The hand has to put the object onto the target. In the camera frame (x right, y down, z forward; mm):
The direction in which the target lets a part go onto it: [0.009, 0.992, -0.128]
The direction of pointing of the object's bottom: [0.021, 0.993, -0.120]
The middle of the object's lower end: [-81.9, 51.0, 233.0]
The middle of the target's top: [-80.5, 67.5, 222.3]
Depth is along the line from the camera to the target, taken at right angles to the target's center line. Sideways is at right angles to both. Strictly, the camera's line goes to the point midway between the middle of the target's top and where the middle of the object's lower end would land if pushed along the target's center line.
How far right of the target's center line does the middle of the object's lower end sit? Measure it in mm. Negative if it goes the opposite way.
2

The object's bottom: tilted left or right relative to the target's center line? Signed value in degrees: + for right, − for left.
1

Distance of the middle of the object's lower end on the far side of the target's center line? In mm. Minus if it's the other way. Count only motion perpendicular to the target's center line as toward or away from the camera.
8
